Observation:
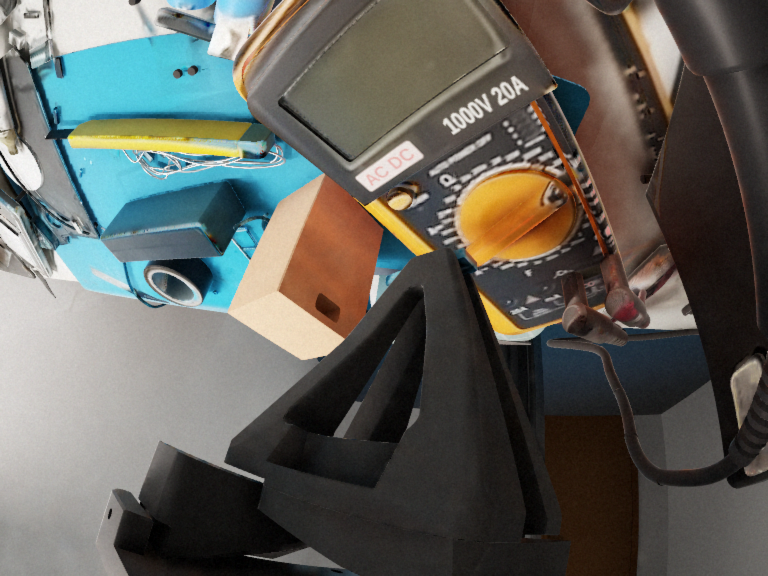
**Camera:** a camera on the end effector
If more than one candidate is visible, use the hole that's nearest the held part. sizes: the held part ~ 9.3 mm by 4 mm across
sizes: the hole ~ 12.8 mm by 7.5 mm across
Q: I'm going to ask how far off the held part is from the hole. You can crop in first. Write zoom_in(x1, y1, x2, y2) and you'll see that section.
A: zoom_in(290, 170, 550, 430)
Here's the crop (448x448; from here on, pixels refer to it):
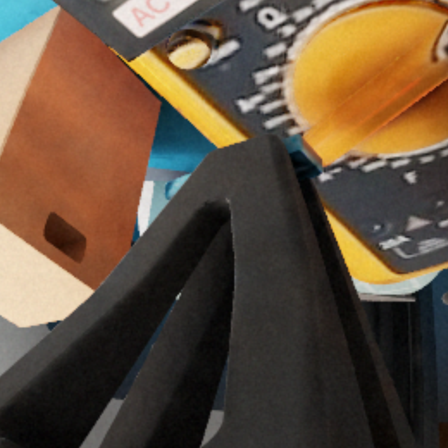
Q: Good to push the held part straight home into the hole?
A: Not yet. Turn the held part 6.9 degrees clockwise, as seen from its back end. Then push it straight in.
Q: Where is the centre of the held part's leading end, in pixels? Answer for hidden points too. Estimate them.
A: x=177, y=200
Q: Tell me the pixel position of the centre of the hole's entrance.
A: x=65, y=237
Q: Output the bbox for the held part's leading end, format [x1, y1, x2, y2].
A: [161, 181, 191, 220]
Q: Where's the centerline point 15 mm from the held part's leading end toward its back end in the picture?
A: x=243, y=177
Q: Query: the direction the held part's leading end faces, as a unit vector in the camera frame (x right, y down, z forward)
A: [-0.78, 0.28, 0.56]
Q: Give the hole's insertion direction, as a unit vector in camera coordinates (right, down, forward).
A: [-0.79, 0.26, 0.56]
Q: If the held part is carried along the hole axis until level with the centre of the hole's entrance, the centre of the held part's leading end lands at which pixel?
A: x=63, y=237
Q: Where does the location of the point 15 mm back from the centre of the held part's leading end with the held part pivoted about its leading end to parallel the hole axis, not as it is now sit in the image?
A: x=243, y=179
